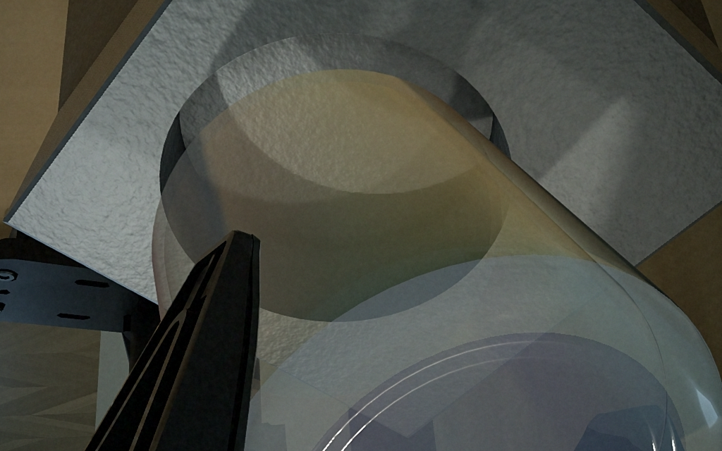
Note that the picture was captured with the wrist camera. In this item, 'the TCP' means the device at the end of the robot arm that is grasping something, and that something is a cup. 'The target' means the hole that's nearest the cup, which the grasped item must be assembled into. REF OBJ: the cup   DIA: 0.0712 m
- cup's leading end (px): [335, 246]
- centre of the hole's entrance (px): [337, 195]
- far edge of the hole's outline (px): [337, 322]
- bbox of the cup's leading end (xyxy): [151, 68, 500, 397]
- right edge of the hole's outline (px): [511, 195]
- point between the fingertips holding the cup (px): [448, 350]
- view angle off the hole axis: 36°
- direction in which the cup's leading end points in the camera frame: [-0.25, -0.38, 0.89]
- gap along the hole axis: 18.4 mm
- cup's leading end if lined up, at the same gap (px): [337, 249]
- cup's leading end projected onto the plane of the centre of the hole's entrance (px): [335, 192]

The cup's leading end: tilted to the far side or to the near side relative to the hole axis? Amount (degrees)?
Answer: far side, 15°

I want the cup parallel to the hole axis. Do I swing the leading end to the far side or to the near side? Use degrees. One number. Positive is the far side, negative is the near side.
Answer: -15

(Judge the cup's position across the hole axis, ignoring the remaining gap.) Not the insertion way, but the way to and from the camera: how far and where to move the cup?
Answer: 0.8 mm farther from the camera

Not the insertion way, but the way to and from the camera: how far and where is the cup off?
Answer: 0.8 mm too close to the camera
